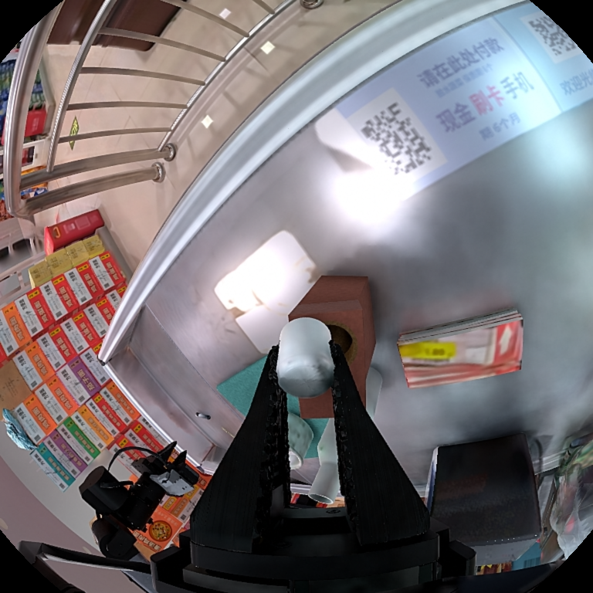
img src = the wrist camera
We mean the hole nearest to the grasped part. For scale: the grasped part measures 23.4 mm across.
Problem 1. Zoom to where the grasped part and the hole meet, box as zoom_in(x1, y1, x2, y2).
zoom_in(250, 250, 390, 390)
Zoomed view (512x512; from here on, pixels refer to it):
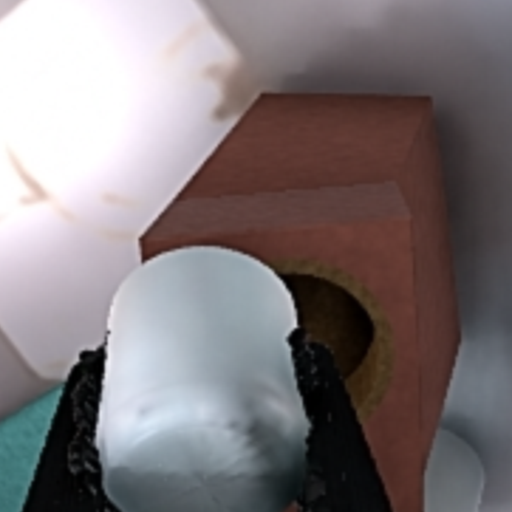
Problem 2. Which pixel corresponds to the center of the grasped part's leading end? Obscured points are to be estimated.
(202, 324)
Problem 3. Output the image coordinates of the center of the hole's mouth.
(292, 357)
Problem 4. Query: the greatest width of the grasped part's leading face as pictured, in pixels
186
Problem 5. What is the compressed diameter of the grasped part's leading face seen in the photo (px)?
147
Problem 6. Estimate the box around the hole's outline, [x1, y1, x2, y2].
[206, 273, 379, 435]
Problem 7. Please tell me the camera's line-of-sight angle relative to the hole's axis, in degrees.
20
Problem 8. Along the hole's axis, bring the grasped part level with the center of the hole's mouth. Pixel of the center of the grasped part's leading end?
(218, 286)
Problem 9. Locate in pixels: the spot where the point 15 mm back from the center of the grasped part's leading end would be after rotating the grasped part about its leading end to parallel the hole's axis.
(185, 365)
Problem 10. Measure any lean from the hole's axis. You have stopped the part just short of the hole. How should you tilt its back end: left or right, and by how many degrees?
Left, 11°
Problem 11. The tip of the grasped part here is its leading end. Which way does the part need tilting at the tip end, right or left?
Right
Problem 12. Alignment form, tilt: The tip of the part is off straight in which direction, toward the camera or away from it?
The tip is off straight by 18° toward the camera.
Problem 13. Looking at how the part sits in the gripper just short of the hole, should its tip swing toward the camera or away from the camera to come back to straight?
Its tip should swing 18° away from the camera.
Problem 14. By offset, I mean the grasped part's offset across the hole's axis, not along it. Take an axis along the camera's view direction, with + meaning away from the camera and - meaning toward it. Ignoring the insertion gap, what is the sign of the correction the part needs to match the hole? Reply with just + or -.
+
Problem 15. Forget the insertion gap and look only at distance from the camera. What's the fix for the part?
Move it away from the camera.
